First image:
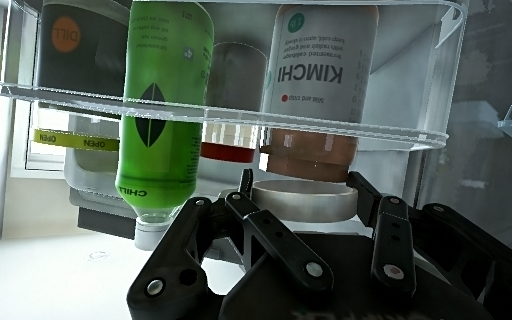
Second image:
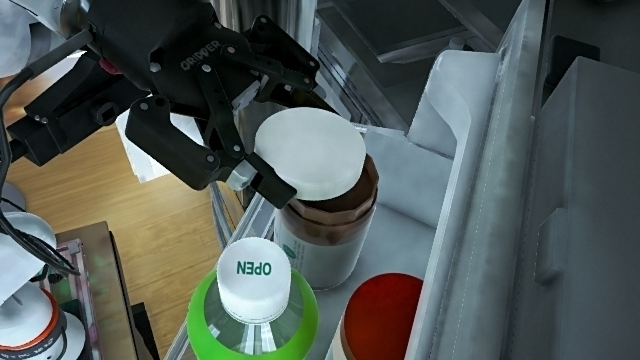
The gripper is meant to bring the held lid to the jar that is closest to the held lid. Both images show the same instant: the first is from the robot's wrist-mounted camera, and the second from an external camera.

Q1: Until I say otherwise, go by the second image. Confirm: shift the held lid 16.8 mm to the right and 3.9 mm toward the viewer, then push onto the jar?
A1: Not yet. Swing the held lid's tail end 7° toward the viewer, pivoting on its leading end. Then make that move, and slide it straight on.
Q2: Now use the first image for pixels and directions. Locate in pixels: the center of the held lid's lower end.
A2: (300, 185)
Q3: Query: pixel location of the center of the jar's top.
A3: (301, 174)
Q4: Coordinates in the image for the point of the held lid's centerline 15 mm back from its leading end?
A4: (299, 206)
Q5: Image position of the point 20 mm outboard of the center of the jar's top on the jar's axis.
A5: (297, 198)
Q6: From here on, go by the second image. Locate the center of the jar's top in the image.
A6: (331, 173)
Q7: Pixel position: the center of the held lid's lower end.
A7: (308, 159)
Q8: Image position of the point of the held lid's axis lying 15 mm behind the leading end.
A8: (311, 143)
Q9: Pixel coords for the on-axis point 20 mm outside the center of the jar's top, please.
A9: (334, 155)
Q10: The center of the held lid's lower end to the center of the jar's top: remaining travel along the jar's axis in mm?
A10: 6.7 mm
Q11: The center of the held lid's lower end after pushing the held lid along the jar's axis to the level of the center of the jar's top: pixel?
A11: (307, 164)
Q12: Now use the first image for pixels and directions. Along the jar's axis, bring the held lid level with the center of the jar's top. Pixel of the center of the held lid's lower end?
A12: (302, 176)
